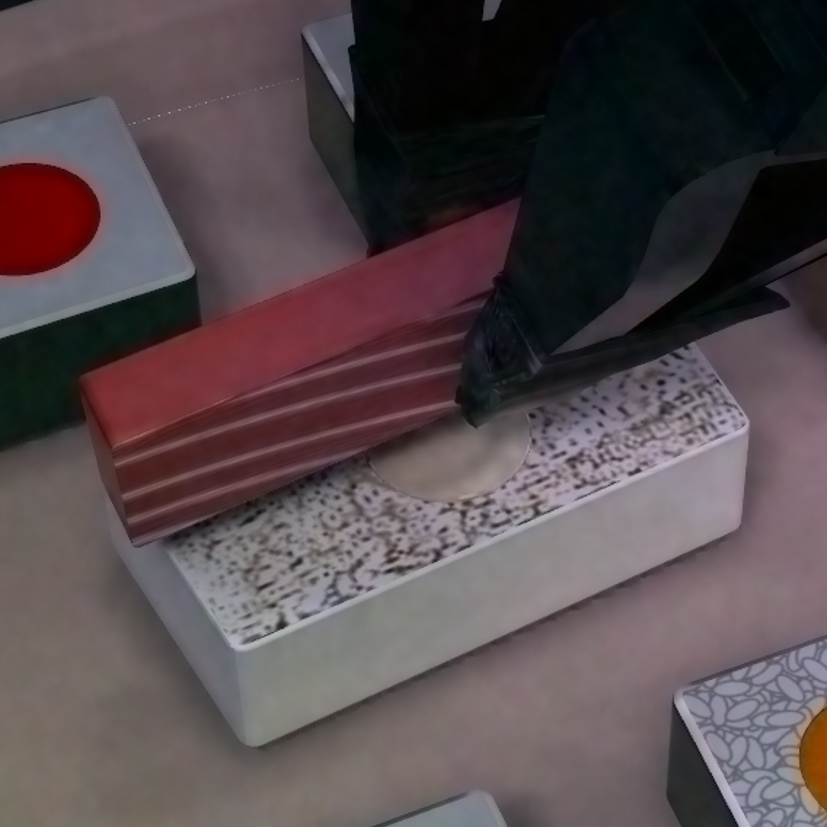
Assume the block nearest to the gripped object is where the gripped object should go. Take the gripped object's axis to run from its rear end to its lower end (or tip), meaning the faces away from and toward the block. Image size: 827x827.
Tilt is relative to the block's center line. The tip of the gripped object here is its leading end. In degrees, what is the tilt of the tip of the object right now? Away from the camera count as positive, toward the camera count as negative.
+12°
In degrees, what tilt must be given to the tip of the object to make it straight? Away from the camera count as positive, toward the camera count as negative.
-12°
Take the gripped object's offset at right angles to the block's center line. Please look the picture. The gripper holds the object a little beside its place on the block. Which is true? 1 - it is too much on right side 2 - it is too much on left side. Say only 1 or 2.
2
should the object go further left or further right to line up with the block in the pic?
further right
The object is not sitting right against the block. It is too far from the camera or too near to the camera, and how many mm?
Too near to the camera, by 2.1 mm.
